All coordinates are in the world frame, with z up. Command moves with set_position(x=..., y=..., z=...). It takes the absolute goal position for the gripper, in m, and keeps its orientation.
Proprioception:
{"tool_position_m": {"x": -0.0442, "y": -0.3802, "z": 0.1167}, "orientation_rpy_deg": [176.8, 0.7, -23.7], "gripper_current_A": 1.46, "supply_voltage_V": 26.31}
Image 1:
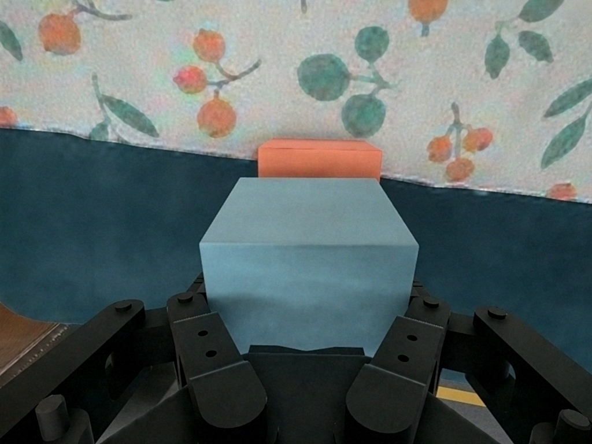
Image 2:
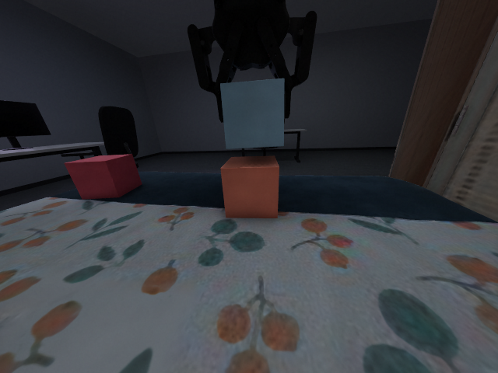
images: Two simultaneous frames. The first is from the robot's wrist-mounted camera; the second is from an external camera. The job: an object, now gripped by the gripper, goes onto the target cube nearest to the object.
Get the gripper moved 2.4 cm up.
set_position(x=-0.0442, y=-0.3802, z=0.1407)
